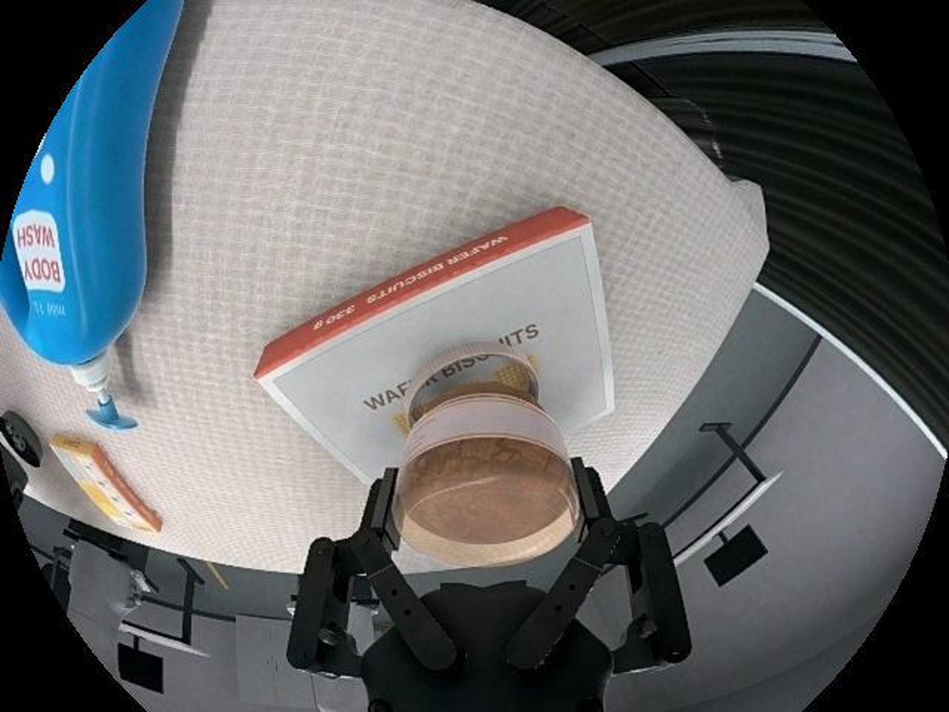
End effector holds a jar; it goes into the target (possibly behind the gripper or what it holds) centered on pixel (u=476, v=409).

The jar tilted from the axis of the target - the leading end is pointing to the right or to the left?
right
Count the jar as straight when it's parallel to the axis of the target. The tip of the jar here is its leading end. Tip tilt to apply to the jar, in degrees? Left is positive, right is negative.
+13°
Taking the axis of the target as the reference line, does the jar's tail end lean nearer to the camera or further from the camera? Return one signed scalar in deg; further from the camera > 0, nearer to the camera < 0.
-11
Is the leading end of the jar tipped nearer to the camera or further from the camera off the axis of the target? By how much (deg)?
further, 11°
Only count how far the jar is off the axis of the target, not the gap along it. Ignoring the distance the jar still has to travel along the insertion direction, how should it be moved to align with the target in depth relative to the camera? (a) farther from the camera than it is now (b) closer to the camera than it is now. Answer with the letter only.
b
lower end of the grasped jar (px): (484, 437)
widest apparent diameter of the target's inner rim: 129 px
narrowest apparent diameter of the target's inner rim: 88 px
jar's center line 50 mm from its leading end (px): (485, 510)
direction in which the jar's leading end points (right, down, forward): [0.01, -0.48, 0.88]
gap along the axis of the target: 18.6 mm
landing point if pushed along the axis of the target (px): (475, 414)
